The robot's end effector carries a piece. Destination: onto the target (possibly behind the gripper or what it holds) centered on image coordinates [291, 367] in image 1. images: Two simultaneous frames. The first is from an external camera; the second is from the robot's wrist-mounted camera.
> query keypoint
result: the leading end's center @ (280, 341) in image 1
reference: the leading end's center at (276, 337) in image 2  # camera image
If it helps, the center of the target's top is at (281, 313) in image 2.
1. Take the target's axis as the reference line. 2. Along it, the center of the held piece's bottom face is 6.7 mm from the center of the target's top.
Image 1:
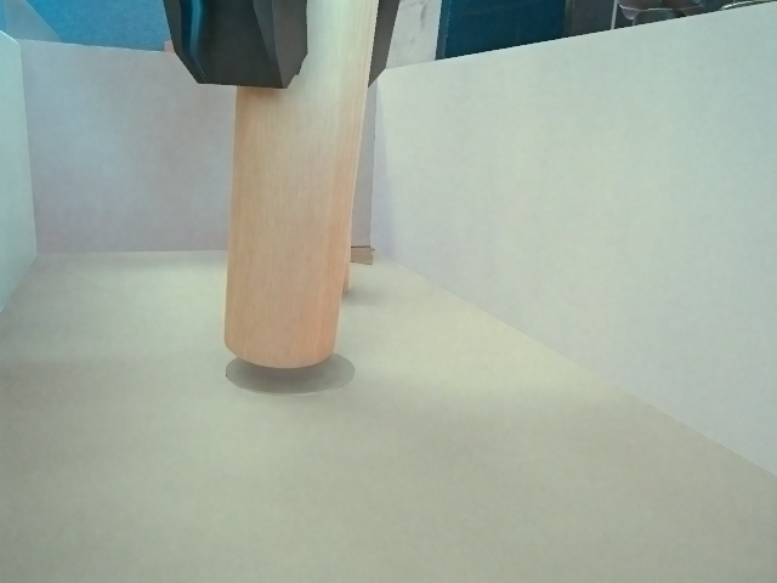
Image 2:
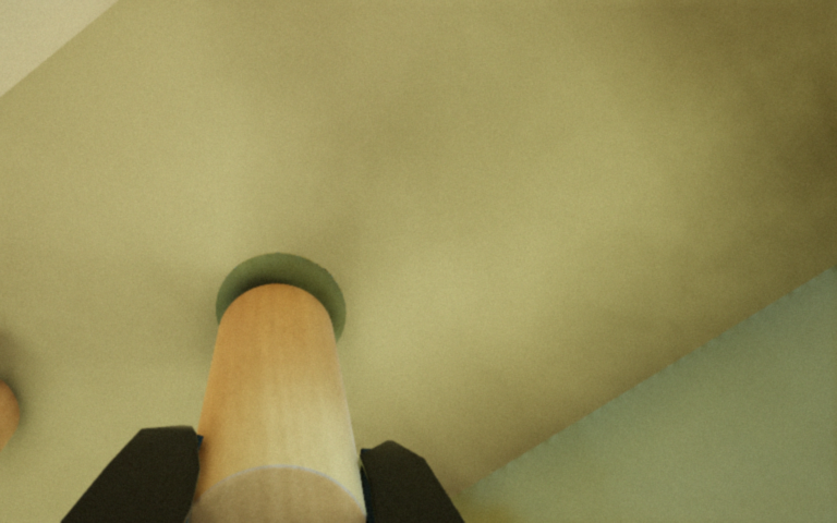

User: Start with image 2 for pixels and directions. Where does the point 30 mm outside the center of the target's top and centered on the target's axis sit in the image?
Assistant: (266, 372)
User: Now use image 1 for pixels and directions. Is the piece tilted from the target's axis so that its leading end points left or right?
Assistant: Left
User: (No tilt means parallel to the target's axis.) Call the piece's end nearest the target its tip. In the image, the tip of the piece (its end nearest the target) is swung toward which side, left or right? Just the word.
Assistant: left
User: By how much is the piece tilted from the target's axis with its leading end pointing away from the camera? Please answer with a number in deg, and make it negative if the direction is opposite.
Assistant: 9
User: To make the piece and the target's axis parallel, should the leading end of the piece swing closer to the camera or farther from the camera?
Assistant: Closer
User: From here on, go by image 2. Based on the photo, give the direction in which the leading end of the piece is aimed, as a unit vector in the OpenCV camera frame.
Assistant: [-0.17, -0.27, 0.95]
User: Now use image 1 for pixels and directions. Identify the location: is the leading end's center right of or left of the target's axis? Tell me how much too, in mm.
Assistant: 3.0 mm left
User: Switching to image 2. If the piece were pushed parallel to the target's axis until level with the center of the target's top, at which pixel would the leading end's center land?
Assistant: (279, 325)
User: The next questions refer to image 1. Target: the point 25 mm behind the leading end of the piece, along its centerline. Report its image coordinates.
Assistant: (288, 253)
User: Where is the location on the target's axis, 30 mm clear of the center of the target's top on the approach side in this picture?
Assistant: (293, 256)
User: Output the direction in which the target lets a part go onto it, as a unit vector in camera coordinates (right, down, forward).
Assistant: [-0.05, 0.97, 0.25]
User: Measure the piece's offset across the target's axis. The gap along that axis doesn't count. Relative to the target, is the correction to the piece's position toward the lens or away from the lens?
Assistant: Toward the lens
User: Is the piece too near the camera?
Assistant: No
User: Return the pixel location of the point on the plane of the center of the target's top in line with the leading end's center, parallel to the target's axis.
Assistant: (280, 364)
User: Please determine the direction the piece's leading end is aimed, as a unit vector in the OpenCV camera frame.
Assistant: [-0.14, 0.91, 0.38]
